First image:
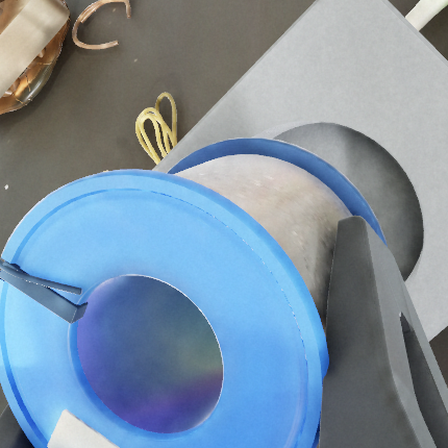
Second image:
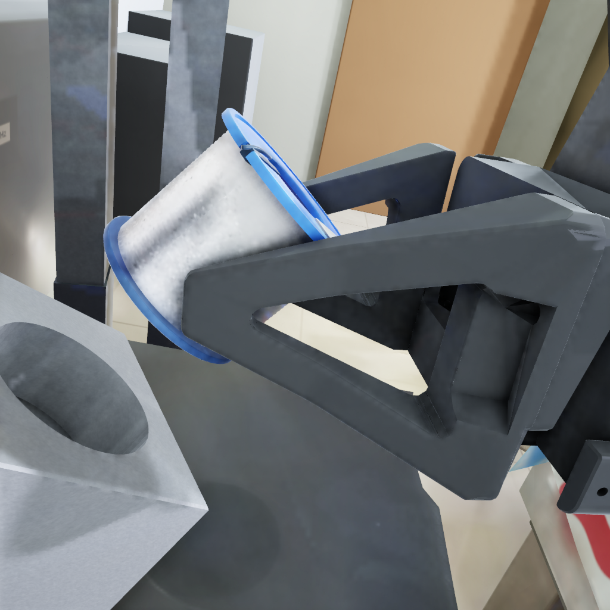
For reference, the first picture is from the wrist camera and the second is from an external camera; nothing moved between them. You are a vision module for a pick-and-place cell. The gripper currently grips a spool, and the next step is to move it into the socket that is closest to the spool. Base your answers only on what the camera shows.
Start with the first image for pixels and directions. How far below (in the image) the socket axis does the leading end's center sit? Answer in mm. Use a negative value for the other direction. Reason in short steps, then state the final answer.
Leading end at (258, 271), socket at (308, 233)
Gap along the axis ≈ 38.2 mm
Pushed straight in, it lands at (296, 243)
Its miss has a component of 10.0 px toward the bottom of the picture
Scale that way ≈ 4.52 px/mm
Offset = 10.0 / 4.52 = 2.2 mm
=> 2.2
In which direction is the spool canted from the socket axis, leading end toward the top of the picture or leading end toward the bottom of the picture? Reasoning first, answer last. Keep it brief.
Leading end at (258, 271)
30 mm back along its center line: (181, 329)
If it were straight, that would be at (211, 306)
The difference has a component of 26.2 px toward the bottom of the picture
At about 7.0 px/mm, that's 26.2 / 7.0 = 3.7 mm
Its rear end leans asin(3.7 / 30) = 7° that way, so its leading end points toward the top of the picture
=> up
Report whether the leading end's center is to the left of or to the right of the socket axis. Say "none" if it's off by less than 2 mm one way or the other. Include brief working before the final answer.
Leading end at (258, 271), socket at (308, 233)
Gap along the axis ≈ 38.2 mm
Pushed straight in, it lands at (296, 243)
Its miss has a component of 12.5 px left
Scale that way ≈ 4.51 px/mm
Offset = 12.5 / 4.51 = 2.8 mm
=> left
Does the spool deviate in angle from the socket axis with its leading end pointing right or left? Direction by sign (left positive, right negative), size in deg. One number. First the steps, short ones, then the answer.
Leading end at (258, 271)
30 mm back along its center line: (181, 329)
If it were straight, that would be at (211, 306)
The difference has a component of 31.3 px left
At about 6.84 px/mm, that's 31.3 / 6.84 = 4.6 mm
Its rear end leans asin(4.6 / 30) = 9° that way, so its leading end points right
=> -9
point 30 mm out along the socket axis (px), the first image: (282, 252)
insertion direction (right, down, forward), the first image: [0.25, -0.10, 0.96]
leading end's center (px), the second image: (175, 291)
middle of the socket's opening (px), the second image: (77, 385)
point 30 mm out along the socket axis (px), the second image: (151, 306)
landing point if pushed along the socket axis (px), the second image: (78, 393)
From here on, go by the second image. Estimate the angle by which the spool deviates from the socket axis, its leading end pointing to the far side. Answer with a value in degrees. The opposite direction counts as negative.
10
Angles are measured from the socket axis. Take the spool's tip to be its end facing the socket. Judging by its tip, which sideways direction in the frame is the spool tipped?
Left
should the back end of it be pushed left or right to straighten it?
left
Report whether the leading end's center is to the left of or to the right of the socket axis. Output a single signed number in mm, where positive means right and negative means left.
1.9
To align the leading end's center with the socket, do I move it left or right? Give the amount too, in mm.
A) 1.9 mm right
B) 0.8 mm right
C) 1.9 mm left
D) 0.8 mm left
C
